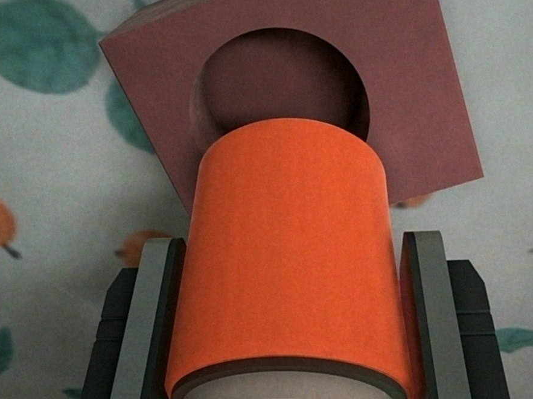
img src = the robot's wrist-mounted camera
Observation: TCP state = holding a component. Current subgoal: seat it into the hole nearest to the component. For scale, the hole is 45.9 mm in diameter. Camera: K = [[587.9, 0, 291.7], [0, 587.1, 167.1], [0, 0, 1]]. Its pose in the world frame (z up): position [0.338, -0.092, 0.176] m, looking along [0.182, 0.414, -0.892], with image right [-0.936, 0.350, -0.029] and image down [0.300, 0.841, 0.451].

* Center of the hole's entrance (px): (279, 119)
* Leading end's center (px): (292, 180)
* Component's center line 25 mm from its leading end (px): (290, 274)
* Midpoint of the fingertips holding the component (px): (294, 276)
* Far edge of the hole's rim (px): (273, 199)
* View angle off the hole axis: 22.3 deg
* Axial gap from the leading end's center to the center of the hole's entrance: 13.1 mm
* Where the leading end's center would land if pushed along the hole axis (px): (293, 156)
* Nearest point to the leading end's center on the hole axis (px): (277, 141)
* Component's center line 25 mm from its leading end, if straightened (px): (288, 240)
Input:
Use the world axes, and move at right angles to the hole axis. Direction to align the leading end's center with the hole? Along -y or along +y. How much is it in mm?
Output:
-y, 10.8 mm
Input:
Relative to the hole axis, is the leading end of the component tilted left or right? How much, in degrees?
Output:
Left, 2.3 deg
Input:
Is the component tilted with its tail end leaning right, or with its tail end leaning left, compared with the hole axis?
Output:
Right
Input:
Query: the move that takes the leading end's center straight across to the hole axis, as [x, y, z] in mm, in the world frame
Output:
[-0.3, -10.8, 0.0]
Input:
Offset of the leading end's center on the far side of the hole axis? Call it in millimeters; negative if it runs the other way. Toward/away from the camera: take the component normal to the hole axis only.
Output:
9.9
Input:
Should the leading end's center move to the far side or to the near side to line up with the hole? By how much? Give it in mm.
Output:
Near side, 9.9 mm
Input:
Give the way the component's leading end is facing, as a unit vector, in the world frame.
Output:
[-0.14, -0.39, -0.91]
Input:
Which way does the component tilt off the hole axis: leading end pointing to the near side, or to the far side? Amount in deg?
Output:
Near side, 24.1 deg
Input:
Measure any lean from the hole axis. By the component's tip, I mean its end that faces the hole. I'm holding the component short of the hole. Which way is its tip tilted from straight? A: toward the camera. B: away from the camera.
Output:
A
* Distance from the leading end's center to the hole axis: 10.8 mm
